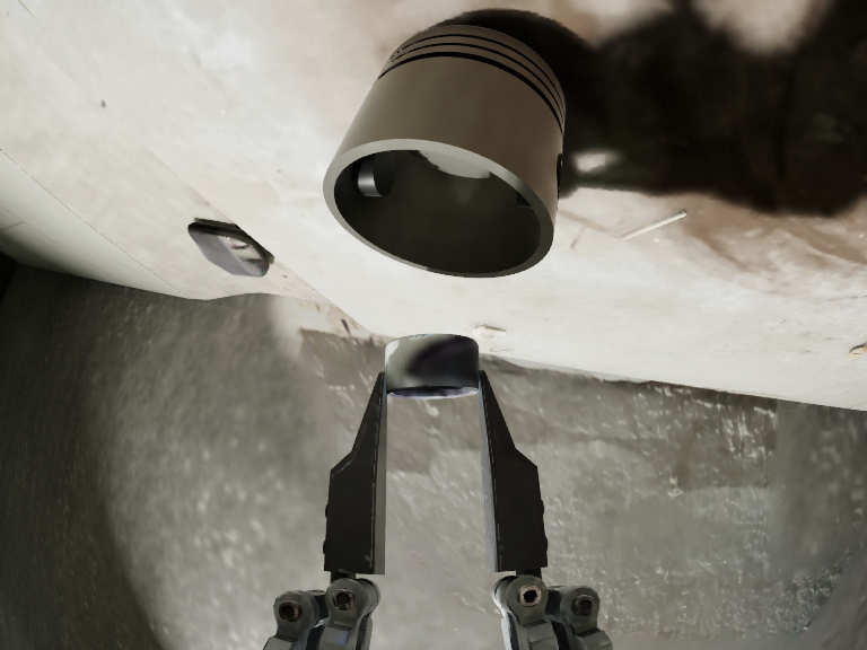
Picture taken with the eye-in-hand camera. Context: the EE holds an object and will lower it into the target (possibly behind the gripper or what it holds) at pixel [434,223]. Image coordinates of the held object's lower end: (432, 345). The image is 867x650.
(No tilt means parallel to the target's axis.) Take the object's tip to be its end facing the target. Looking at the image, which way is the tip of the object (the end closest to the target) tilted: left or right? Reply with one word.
left

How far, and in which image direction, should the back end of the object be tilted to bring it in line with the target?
15° to the left

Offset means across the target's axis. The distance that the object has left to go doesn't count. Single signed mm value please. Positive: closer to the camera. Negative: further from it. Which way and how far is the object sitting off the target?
-33.7

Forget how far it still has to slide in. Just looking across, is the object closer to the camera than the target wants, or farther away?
farther away

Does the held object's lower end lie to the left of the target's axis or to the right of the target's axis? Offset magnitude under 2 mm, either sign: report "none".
right

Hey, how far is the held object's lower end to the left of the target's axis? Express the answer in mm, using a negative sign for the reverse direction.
-8.5

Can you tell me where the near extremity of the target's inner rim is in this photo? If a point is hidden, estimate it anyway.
(448, 154)

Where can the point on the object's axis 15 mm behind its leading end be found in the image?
(433, 391)

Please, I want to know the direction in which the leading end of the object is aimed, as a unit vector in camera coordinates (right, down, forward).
[-0.02, -0.96, 0.29]

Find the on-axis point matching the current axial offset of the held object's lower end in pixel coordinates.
(410, 304)

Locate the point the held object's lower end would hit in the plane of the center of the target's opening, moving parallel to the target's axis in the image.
(448, 280)

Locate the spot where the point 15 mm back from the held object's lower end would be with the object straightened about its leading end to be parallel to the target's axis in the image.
(420, 390)
